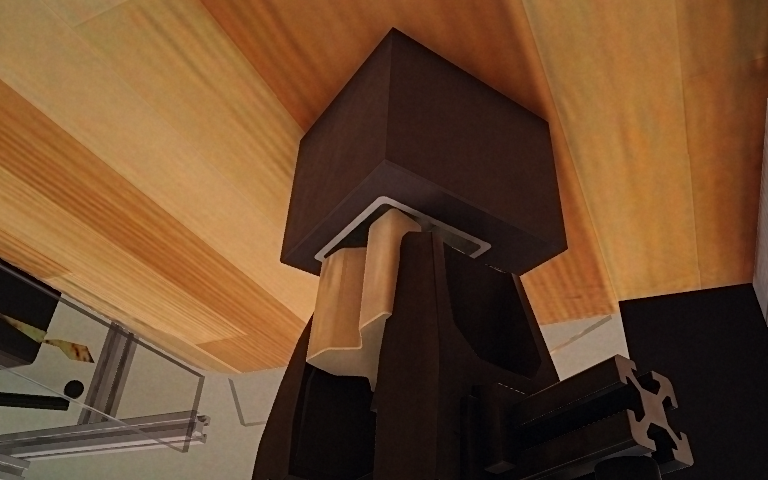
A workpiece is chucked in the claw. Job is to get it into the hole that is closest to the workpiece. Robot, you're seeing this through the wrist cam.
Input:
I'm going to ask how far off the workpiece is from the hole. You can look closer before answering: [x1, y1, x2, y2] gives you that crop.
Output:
[280, 120, 590, 430]
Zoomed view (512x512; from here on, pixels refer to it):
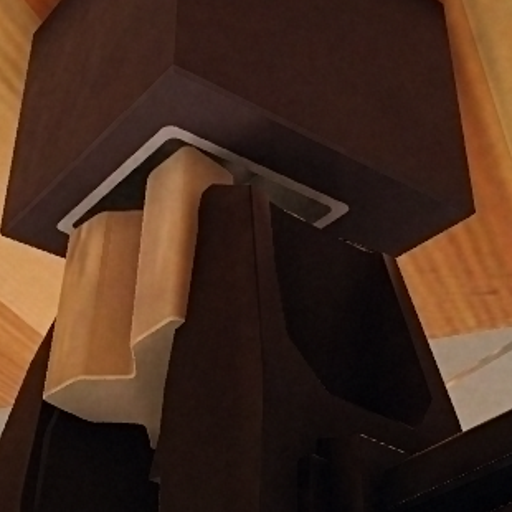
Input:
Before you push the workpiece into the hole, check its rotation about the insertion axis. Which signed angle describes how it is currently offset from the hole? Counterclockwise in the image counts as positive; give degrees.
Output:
-6°
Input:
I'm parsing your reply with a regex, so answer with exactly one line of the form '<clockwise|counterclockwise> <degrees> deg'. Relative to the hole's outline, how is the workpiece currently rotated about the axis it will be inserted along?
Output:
clockwise 6 deg
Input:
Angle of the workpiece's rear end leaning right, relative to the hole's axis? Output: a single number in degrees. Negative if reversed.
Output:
-1
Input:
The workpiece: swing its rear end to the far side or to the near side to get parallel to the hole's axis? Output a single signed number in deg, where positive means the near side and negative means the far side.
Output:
-7
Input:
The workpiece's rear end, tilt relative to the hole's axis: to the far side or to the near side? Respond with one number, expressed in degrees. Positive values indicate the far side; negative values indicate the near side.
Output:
-7
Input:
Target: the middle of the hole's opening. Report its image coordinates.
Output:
(198, 218)
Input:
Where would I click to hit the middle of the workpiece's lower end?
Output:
(195, 234)
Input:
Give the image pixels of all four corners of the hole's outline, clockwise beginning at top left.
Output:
(67, 227), (172, 135), (336, 209), (219, 285)
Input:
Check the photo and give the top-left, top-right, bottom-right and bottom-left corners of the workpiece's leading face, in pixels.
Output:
(64, 234), (187, 141), (330, 235), (202, 310)
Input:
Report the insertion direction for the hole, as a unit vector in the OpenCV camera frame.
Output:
[0.05, -0.83, 0.56]
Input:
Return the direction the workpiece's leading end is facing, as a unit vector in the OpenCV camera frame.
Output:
[0.06, -0.75, 0.66]
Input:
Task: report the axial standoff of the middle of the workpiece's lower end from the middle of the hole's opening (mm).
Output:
2.8
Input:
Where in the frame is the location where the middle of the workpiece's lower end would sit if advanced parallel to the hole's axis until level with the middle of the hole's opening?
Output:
(196, 216)
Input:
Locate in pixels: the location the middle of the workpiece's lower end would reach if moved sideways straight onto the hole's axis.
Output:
(197, 236)
